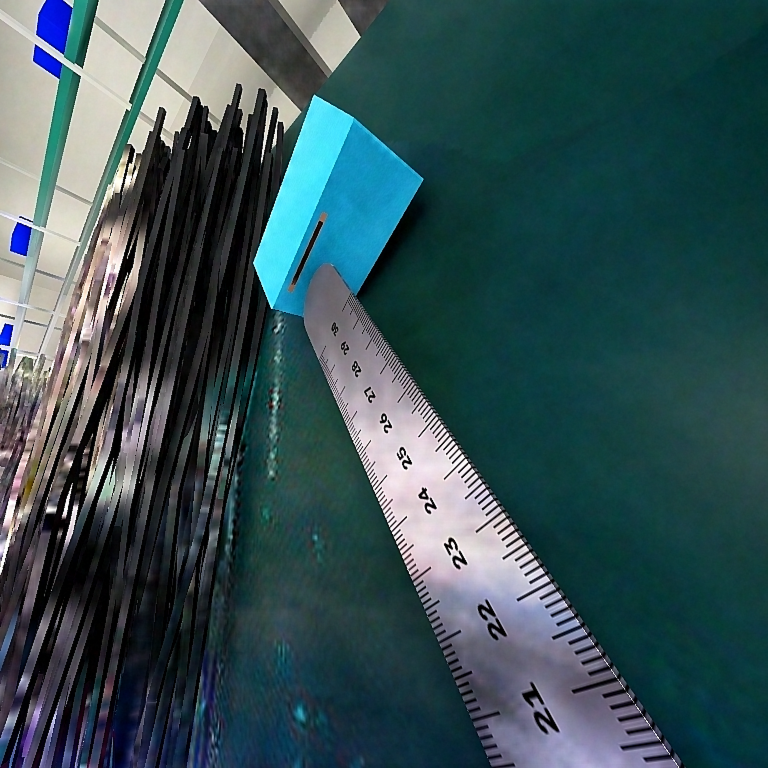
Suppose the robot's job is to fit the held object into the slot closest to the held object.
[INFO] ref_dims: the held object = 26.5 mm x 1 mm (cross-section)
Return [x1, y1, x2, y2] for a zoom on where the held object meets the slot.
[150, 150, 460, 460]
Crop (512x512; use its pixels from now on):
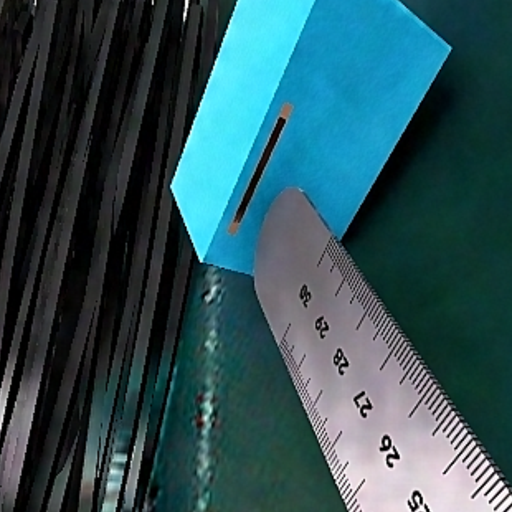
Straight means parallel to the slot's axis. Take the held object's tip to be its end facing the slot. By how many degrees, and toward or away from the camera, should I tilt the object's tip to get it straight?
4.9 degrees, toward the camera.
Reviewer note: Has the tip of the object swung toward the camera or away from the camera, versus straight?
The tip has swung 4.9° away from the camera.
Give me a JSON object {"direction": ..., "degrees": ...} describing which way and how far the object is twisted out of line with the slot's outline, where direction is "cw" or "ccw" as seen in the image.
{"direction": "ccw", "degrees": 3.0}
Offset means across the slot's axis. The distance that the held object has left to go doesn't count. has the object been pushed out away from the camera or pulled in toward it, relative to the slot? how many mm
pushed out away from the camera, 6 mm
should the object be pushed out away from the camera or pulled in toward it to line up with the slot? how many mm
pulled in toward the camera, 6 mm
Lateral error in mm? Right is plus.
-4 mm
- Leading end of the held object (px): [265, 220]
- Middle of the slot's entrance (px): [258, 173]
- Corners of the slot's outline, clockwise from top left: [279, 116], [286, 119], [239, 224], [232, 222]
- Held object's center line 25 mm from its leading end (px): [295, 277]
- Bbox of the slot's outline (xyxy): [232, 116, 286, 224]
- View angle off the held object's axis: 29.1 deg
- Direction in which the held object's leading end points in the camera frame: [-0.40, -0.67, 0.62]
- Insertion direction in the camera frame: [-0.44, -0.71, 0.55]
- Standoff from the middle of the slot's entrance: 8 mm
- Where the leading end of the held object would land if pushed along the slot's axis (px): [255, 203]
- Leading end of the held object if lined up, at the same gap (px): [268, 190]
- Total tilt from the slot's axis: 4.9 deg
